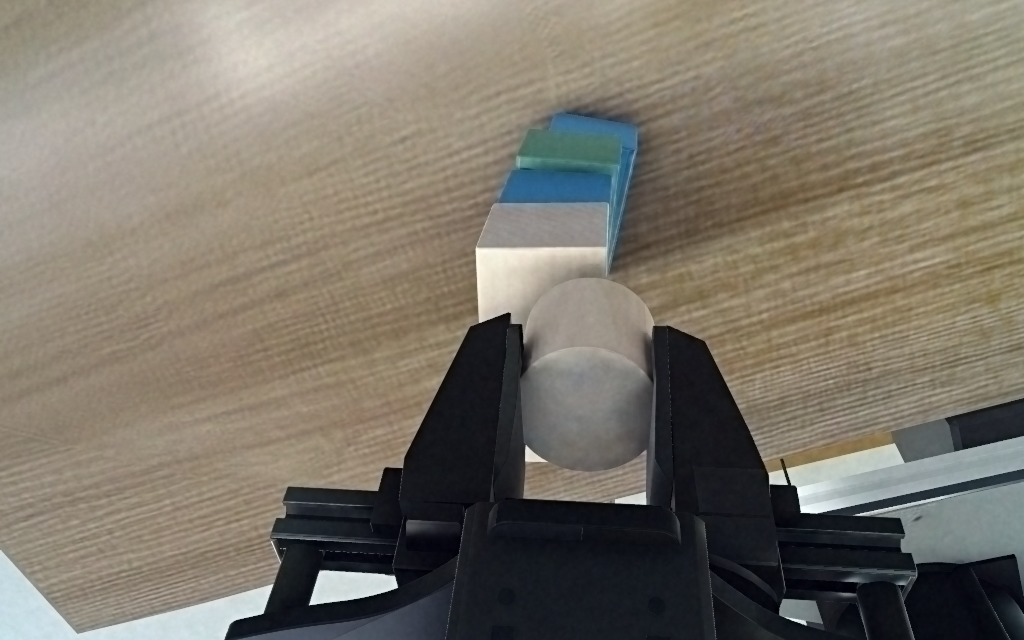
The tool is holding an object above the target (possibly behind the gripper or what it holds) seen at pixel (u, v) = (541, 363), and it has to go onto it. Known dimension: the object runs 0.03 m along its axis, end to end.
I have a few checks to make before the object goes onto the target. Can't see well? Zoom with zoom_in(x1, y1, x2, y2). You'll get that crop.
zoom_in(260, 110, 790, 640)
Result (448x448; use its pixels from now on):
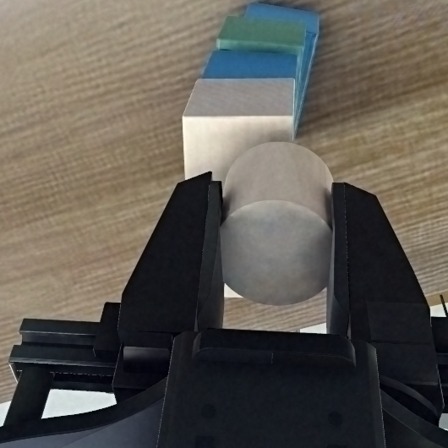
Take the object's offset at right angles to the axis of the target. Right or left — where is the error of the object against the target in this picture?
Right
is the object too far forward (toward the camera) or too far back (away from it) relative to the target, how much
too far forward, 13.0 mm
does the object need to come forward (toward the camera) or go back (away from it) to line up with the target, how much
back, 13.0 mm
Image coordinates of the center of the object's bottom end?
(279, 190)
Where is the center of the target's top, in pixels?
(237, 214)
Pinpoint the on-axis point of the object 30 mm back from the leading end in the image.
(275, 255)
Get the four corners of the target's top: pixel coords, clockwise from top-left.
(180, 114), (294, 116), (287, 301), (189, 296)
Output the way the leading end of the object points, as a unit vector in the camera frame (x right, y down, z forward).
[0.12, -0.47, 0.87]
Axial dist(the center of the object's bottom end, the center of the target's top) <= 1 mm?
No
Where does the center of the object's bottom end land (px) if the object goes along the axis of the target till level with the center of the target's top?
(279, 177)
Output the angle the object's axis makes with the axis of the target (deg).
0°
